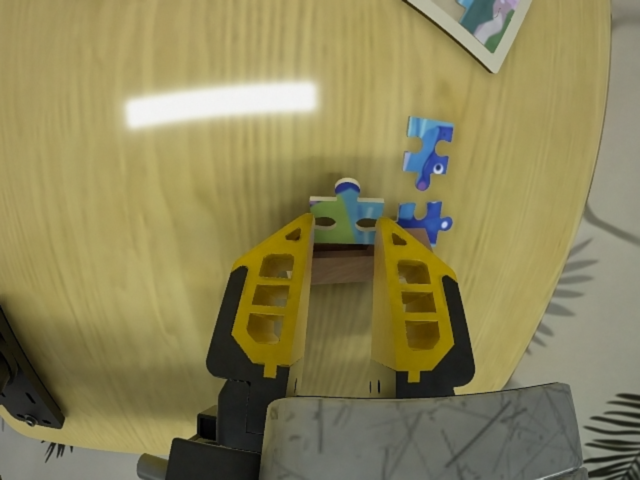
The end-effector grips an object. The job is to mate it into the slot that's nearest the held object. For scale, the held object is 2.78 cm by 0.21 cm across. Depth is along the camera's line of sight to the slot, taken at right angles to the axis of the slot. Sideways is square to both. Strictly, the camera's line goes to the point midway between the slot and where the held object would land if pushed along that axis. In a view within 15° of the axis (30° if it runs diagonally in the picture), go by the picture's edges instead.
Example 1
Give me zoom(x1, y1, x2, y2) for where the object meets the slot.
zoom(270, 140, 420, 290)
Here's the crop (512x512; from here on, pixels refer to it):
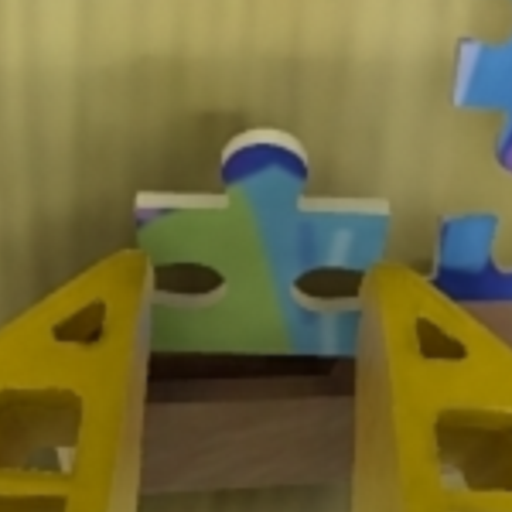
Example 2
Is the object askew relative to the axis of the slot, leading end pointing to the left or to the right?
Right
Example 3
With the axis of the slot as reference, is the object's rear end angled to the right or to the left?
Left
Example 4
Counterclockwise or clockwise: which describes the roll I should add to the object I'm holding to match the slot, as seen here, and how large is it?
Counterclockwise, 11°.
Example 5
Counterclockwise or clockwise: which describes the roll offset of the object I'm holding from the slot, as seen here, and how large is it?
Clockwise, 11°.
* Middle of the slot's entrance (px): (244,366)
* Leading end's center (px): (255,346)
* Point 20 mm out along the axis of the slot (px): (282,283)
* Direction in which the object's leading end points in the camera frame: [0.04, 0.54, 0.84]
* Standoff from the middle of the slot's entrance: 4.8 mm
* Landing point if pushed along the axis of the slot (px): (247,365)
